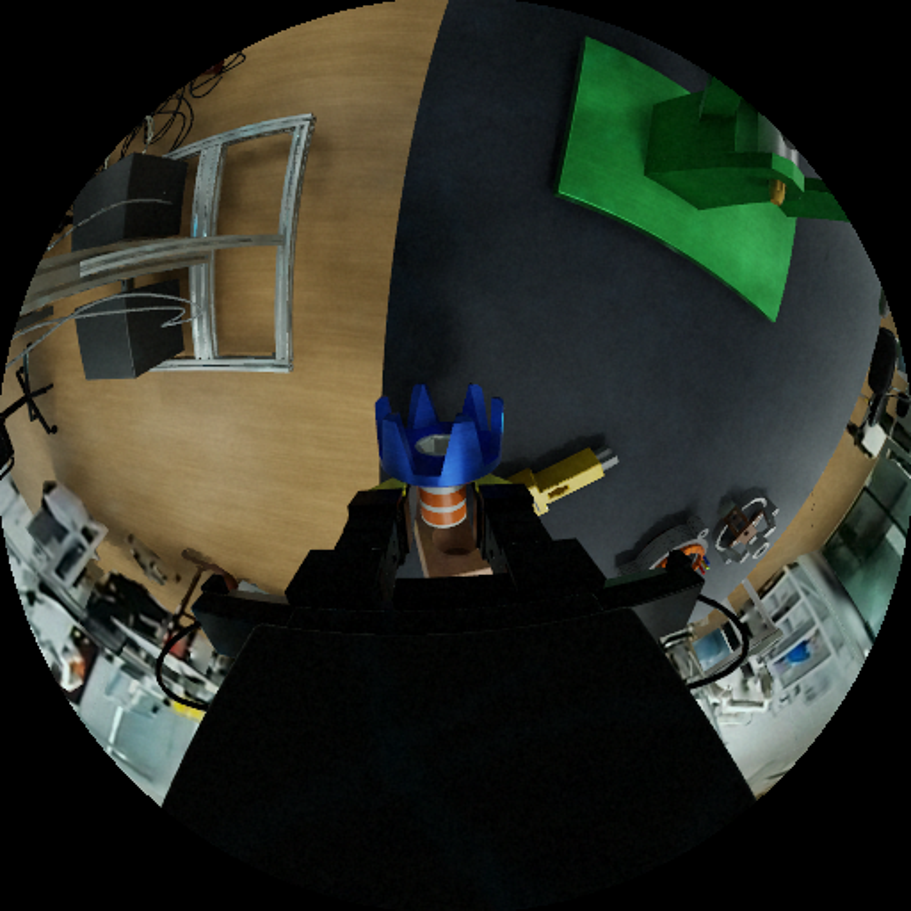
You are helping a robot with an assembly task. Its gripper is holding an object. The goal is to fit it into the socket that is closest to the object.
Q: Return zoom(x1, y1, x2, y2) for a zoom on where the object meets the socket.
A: zoom(300, 360, 580, 640)
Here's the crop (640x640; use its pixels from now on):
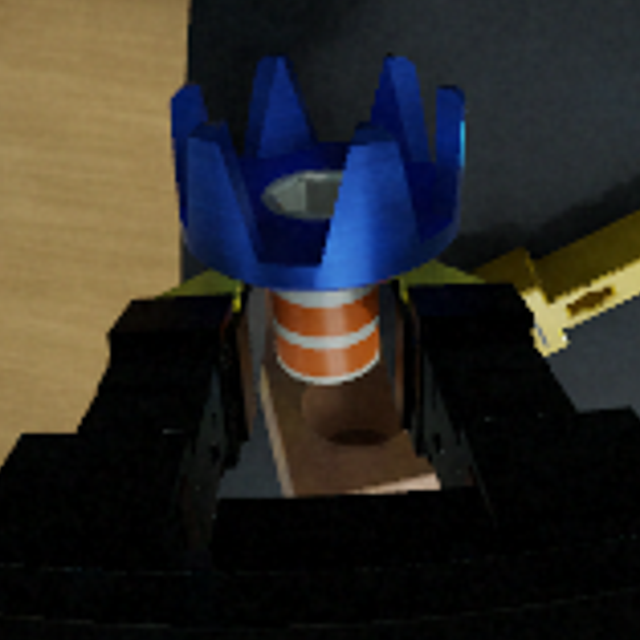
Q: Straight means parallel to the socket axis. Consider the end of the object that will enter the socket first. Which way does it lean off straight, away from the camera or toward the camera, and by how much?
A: Toward the camera, 6°
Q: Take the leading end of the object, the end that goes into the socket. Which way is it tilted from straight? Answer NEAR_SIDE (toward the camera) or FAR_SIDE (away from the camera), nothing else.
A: NEAR_SIDE
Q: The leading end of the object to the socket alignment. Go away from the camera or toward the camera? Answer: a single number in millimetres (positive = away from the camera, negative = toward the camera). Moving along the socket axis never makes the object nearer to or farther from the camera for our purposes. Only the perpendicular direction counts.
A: -2
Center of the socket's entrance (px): [358, 403]
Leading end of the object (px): [328, 351]
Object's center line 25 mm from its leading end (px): [323, 260]
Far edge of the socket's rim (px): [356, 363]
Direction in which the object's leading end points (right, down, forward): [0.02, 0.89, 0.46]
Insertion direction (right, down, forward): [0.01, 0.83, 0.56]
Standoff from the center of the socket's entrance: 17 mm
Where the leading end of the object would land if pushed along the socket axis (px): [330, 399]
